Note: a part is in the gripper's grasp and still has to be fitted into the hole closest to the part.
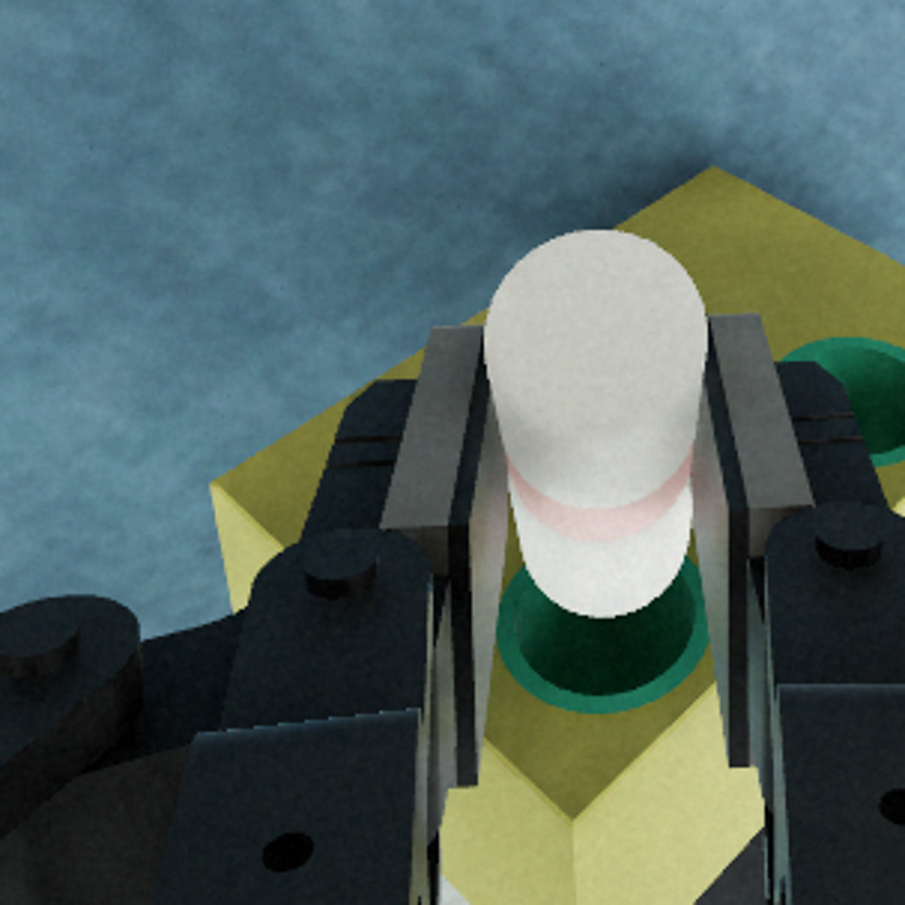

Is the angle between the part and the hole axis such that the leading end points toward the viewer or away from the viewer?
Away

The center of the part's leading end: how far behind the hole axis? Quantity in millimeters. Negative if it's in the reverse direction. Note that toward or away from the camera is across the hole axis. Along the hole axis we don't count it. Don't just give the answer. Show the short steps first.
Leading end at (605, 528), hole at (605, 615)
Gap along the axis ≈ 14.2 mm
Pushed straight in, it lands at (608, 614)
Its miss has a component of 1.2 px away from the viewer
Scale that way ≈ 6.86 px/mm
Offset = 1.2 / 6.86 = 0.2 mm
Answer: +0.2

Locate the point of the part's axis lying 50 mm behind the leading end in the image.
(598, 371)

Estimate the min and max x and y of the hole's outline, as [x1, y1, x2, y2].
[514, 544, 694, 695]

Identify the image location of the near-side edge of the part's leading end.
(609, 619)

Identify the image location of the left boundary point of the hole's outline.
(514, 623)

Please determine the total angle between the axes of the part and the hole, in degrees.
27 degrees
